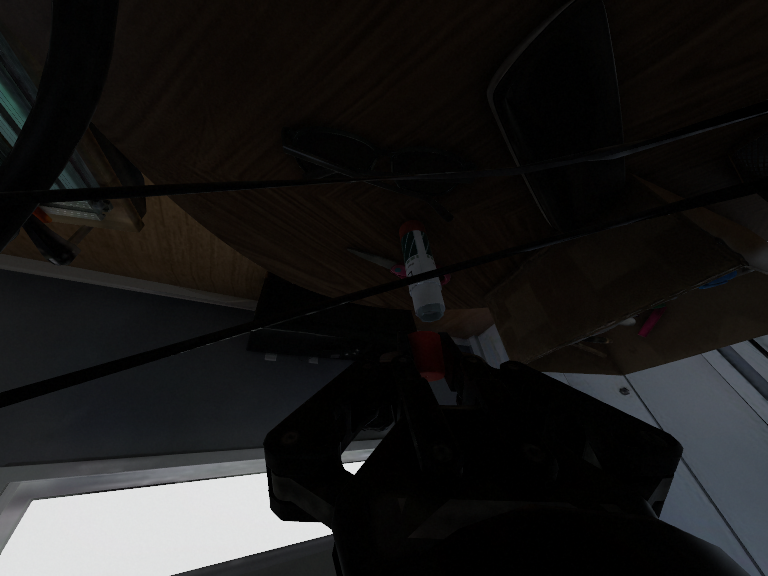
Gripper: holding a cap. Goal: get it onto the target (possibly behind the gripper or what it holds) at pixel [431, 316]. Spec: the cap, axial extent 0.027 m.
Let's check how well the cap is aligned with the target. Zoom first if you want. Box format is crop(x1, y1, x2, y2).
crop(350, 290, 460, 400)
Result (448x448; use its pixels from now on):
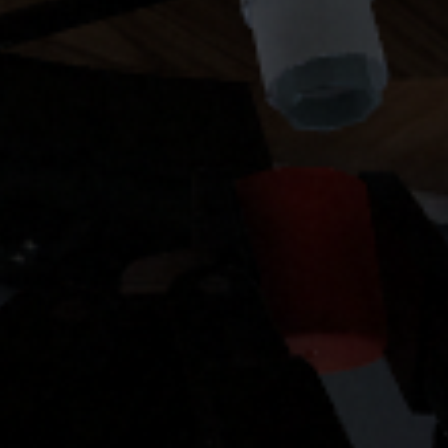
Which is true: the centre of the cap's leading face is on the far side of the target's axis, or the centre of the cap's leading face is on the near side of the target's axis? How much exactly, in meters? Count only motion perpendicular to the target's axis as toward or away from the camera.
near side, 0.0035 m
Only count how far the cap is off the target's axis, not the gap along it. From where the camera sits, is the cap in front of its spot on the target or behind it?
in front
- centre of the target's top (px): [331, 107]
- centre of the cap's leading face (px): [293, 199]
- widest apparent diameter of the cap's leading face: 152 px
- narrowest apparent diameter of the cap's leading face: 62 px
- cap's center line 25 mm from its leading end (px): [308, 345]
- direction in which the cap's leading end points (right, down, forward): [0.00, -0.81, 0.59]
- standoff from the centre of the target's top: 0.0182 m
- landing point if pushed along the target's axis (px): [276, 108]
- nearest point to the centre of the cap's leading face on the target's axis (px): [351, 197]
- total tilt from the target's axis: 4°
